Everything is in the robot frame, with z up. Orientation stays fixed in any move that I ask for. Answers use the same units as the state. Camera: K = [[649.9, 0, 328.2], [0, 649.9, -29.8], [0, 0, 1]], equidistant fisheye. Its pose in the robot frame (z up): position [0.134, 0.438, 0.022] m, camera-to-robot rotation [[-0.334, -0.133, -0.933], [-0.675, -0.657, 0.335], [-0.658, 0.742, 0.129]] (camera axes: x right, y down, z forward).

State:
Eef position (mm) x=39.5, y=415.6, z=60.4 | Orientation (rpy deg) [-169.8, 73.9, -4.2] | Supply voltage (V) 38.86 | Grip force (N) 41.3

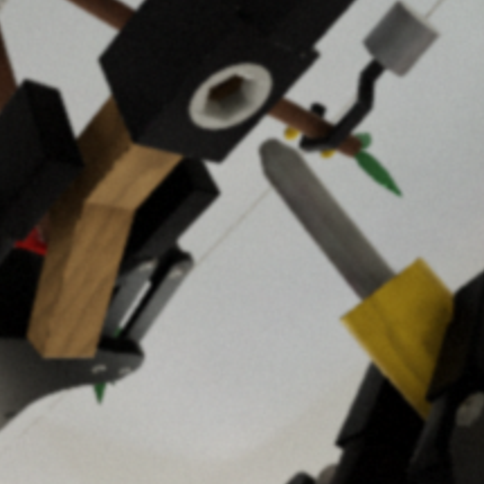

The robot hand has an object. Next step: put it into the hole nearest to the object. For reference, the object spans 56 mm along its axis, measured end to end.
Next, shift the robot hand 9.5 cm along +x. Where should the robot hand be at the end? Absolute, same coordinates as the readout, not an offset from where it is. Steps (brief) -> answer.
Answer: Now at x=39.5, y=415.6, z=60.4
Move by x=95.0, y=0.0, z=0.0
x: 39.5 + 95.0 = 134.5
y: 415.6 + 0.0 = 415.6
z: 60.4 + 0.0 = 60.4
Answer: x=134.5, y=415.6, z=60.4

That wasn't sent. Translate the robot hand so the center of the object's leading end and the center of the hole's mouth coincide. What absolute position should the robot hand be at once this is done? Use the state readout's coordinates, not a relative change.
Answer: x=40.7, y=424.3, z=59.2
